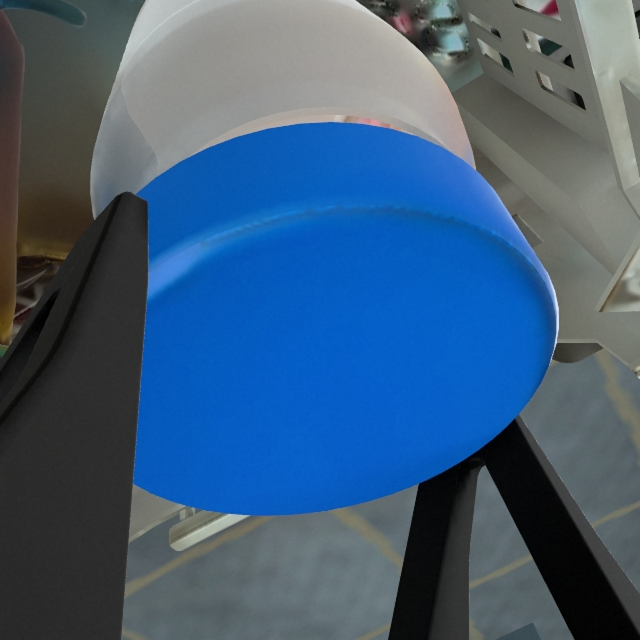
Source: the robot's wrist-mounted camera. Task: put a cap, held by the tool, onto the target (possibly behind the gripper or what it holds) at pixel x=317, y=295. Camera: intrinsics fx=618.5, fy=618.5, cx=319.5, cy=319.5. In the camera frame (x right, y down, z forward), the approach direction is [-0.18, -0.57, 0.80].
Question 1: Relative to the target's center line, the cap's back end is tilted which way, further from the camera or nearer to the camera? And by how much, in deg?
Further, 9.9°

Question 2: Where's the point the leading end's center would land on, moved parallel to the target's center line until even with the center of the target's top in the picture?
[302, 296]

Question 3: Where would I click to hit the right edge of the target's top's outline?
[496, 241]

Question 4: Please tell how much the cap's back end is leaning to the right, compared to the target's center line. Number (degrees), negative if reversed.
-2.6

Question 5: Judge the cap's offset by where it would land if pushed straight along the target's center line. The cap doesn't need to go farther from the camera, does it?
Yes, it does.

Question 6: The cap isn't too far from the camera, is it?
No, it isn't.

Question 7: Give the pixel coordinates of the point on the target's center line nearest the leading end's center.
[325, 320]

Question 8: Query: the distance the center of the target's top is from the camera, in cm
12.0 cm

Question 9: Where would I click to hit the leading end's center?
[308, 321]

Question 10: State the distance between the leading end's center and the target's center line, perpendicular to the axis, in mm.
3.0 mm
